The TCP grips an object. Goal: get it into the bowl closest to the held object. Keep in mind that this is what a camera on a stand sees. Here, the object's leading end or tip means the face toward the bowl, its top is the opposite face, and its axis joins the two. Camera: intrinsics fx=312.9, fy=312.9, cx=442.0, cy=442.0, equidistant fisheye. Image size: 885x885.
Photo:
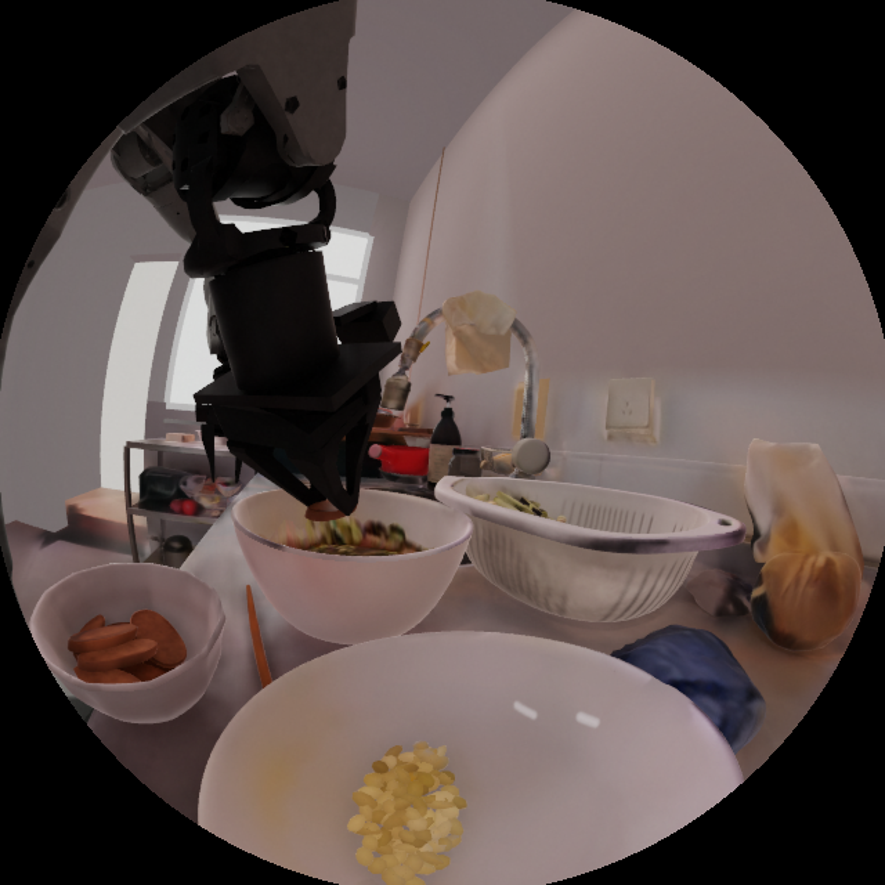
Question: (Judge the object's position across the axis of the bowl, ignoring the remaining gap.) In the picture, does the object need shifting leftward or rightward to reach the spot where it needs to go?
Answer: It needs shifting rightward.

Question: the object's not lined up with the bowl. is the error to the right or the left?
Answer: to the left

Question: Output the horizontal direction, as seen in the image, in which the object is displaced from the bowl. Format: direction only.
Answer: left

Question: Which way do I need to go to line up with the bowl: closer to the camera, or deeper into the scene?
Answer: Deeper into the scene.

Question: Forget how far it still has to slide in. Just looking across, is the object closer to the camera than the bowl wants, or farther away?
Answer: closer
